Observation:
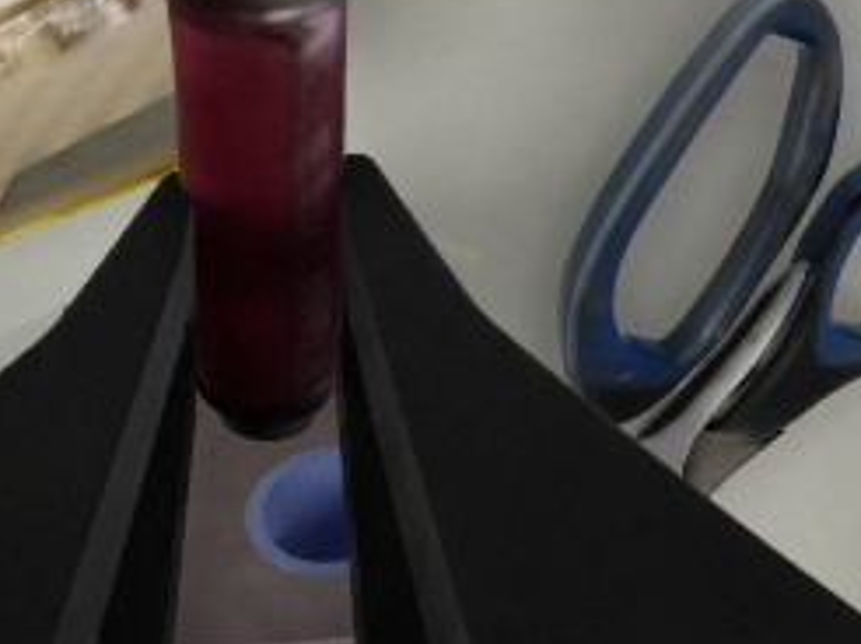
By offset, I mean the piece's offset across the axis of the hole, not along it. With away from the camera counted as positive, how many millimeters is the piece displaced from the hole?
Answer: -1 mm
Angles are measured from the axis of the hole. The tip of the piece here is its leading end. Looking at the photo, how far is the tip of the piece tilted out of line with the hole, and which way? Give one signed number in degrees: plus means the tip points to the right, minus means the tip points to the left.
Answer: -9°
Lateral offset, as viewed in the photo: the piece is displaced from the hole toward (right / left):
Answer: Left
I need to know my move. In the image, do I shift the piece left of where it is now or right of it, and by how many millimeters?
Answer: Right of it, 4 mm
